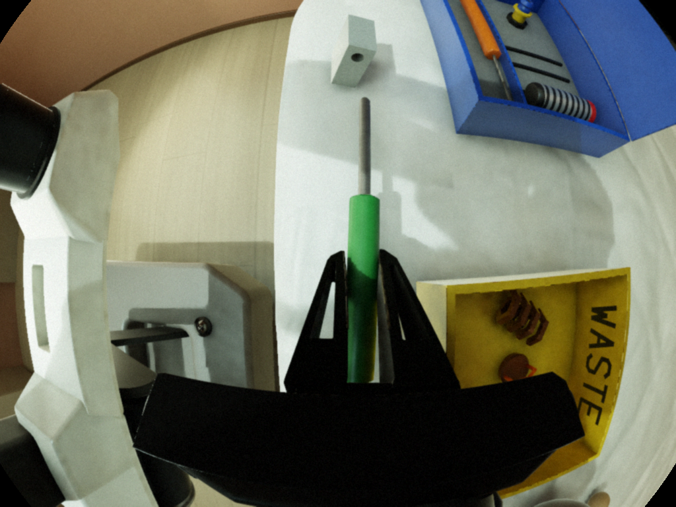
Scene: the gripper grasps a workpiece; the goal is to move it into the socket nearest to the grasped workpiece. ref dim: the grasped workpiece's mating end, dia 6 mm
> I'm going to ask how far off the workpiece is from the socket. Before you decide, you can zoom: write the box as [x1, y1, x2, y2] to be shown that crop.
[300, 20, 450, 170]
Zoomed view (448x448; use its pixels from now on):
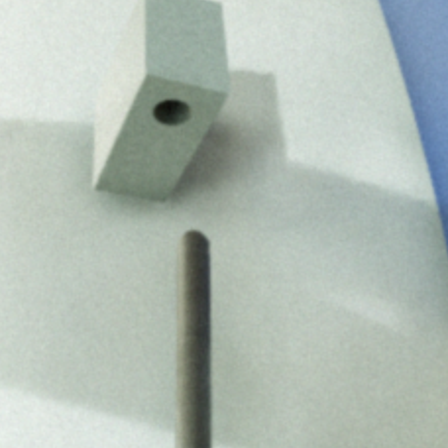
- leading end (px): [193, 235]
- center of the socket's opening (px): [172, 112]
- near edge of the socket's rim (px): [171, 99]
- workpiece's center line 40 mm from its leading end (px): [193, 418]
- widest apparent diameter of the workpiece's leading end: 29 px
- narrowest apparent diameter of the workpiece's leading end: 17 px
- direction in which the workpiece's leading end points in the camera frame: [0.04, -0.99, 0.13]
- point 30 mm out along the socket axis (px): [175, 218]
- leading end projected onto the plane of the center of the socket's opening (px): [188, 112]
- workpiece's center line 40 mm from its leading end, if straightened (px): [198, 423]
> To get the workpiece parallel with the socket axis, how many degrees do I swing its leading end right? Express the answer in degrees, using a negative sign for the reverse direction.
-1.3
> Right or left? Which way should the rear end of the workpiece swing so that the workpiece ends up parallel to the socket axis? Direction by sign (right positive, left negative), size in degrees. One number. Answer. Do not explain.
+1.3
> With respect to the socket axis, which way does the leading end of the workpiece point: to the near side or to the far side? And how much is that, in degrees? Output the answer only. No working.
far side, 3.2°
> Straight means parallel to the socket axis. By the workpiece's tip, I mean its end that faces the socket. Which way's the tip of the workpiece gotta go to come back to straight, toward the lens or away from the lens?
Toward
